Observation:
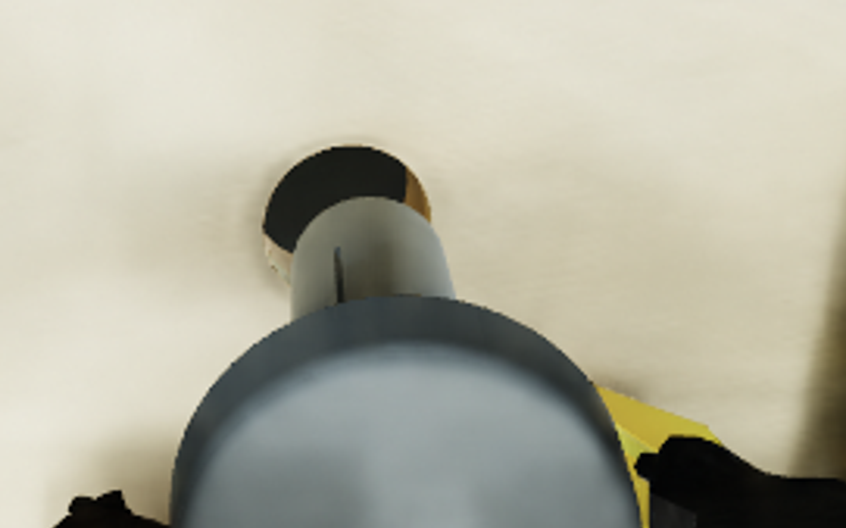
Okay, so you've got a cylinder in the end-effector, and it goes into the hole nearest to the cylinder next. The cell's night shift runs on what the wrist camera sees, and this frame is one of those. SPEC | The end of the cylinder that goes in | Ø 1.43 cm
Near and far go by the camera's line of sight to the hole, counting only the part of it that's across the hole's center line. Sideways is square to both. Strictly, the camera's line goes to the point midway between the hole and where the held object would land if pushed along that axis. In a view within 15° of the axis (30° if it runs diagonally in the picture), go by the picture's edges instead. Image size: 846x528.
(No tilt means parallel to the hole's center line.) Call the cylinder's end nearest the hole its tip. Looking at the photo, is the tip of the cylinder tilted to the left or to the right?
To the right.
